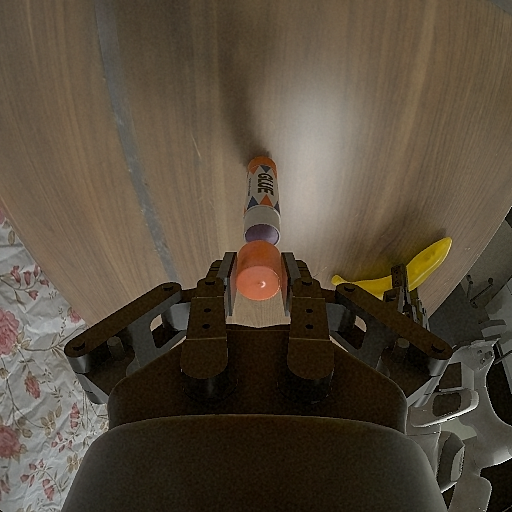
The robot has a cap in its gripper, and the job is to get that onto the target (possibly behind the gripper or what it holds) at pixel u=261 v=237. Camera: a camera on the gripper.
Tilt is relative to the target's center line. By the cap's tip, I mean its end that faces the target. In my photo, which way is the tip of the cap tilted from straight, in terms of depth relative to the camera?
Away from the camera

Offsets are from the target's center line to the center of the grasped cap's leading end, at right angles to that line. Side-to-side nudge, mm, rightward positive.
1.5 mm

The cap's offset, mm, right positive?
-1.5 mm

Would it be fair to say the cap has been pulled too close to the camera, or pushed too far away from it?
pushed
